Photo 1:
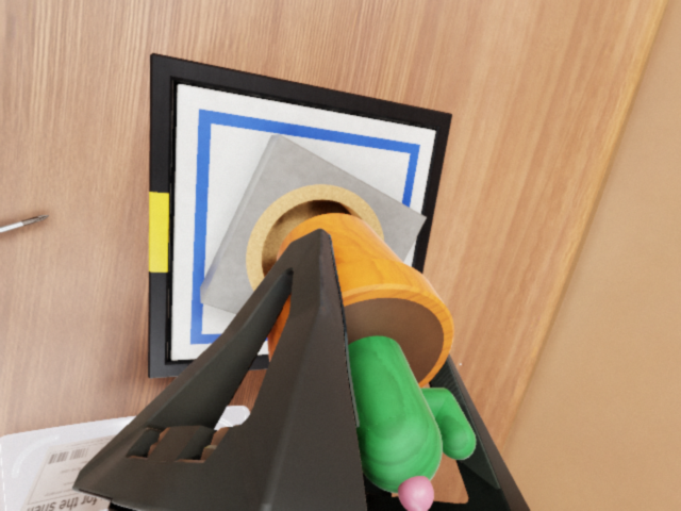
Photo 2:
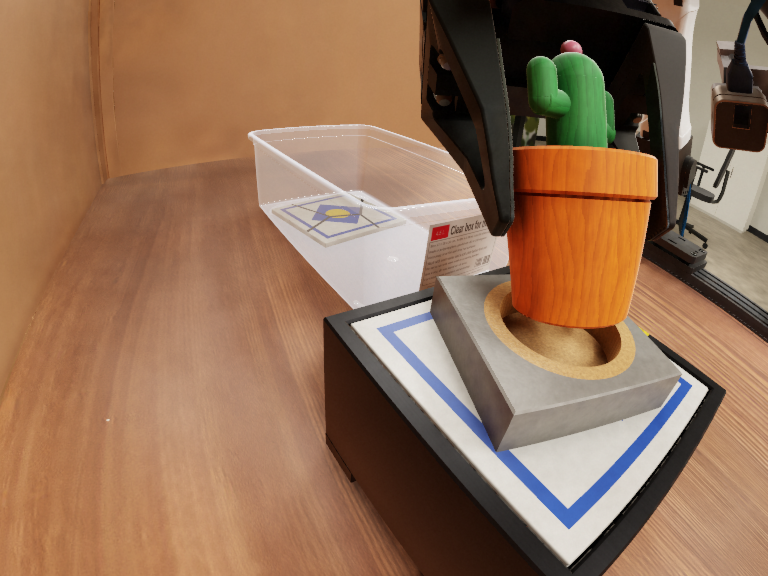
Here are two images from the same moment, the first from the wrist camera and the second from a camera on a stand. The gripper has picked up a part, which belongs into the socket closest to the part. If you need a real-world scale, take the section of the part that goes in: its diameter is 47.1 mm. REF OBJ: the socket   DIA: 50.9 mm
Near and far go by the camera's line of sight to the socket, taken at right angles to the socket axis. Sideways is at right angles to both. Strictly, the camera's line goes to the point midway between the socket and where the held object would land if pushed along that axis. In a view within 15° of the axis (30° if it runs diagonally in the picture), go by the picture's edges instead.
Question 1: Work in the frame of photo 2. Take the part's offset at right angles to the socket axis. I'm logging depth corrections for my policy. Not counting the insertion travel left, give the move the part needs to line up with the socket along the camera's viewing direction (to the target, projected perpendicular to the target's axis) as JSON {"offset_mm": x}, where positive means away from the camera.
{"offset_mm": 2}
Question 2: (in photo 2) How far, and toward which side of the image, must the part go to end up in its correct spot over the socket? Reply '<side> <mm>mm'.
left 1mm
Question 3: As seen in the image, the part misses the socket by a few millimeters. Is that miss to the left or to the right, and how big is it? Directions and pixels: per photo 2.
To the right, 1 mm
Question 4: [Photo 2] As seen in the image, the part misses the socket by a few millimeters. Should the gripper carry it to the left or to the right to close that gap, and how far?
To the left, 1 mm
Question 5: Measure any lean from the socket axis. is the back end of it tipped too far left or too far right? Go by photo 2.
left
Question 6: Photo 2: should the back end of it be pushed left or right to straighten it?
right
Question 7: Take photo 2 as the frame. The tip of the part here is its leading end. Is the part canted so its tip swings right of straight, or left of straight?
Right
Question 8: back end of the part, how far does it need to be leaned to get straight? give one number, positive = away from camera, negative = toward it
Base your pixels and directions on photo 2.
-11.0°
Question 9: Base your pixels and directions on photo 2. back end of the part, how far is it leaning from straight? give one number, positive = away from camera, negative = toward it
+11.0°
